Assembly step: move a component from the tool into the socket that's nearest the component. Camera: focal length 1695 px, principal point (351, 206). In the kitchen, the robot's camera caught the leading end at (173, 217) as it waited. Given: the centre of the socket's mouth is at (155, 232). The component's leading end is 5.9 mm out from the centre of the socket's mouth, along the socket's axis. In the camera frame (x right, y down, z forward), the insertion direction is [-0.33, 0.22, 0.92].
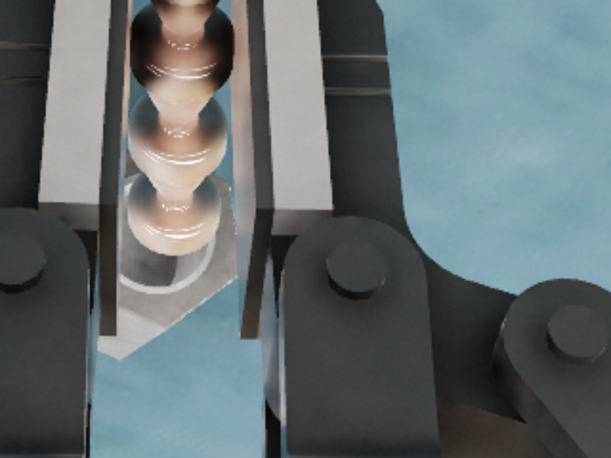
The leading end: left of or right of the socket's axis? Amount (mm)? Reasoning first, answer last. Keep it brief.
Leading end at (173, 217), socket at (155, 232)
Gap along the axis ≈ 5.9 mm
Pushed straight in, it lands at (162, 228)
Its miss has a component of 7.3 px right
Scale that way ≈ 7.96 px/mm
Offset = 7.3 / 7.96 = 0.9 mm
Final answer: Right, 0.9 mm
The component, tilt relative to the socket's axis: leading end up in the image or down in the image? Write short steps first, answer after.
Leading end at (173, 217)
30 mm back along its center line: (180, 72)
If it were straight, that would be at (240, 156)
The difference has a component of 84.4 px up in the image
At about 9.15 px/mm, that's 84.4 / 9.15 = 9.2 mm
Its rear end leans asin(9.2 / 30) = 18° that way, so its leading end points down in the image
Final answer: Down
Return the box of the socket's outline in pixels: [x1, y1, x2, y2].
[100, 178, 208, 287]
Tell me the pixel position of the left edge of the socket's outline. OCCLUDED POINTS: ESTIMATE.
(100, 228)
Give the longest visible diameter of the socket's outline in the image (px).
111 px
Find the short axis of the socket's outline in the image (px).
105 px
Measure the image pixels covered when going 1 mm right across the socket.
8.0
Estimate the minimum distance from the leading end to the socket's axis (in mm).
1.1 mm
